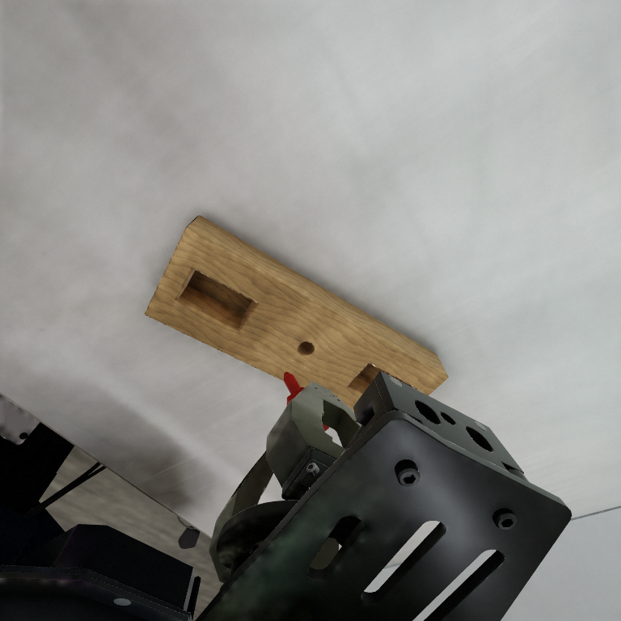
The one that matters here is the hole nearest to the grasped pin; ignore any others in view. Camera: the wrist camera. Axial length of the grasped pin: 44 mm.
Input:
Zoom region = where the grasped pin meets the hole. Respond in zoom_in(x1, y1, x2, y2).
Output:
zoom_in(230, 330, 330, 430)
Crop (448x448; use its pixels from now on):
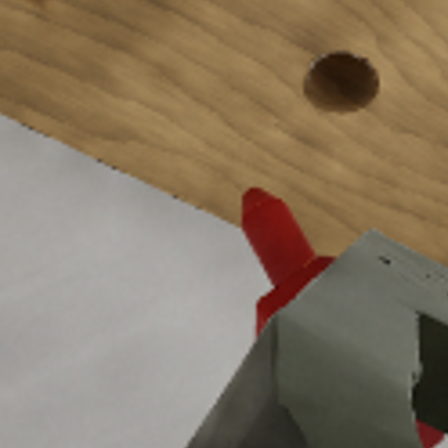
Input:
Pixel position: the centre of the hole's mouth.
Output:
(340, 83)
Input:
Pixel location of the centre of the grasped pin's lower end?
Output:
(252, 194)
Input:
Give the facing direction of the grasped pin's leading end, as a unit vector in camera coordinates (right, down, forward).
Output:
[-0.42, -0.50, 0.76]
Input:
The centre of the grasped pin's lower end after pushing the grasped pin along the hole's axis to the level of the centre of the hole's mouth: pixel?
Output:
(256, 134)
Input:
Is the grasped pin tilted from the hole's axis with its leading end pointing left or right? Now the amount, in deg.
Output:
left, 24 deg
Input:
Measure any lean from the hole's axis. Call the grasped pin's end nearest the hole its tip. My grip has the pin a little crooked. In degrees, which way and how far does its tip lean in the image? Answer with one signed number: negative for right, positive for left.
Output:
24°
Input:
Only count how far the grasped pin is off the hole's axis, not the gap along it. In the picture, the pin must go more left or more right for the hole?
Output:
More right
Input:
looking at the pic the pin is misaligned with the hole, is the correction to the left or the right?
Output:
to the right
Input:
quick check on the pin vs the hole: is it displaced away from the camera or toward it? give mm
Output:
away from the camera, 10 mm
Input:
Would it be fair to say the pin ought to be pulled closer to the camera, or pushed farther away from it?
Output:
pulled
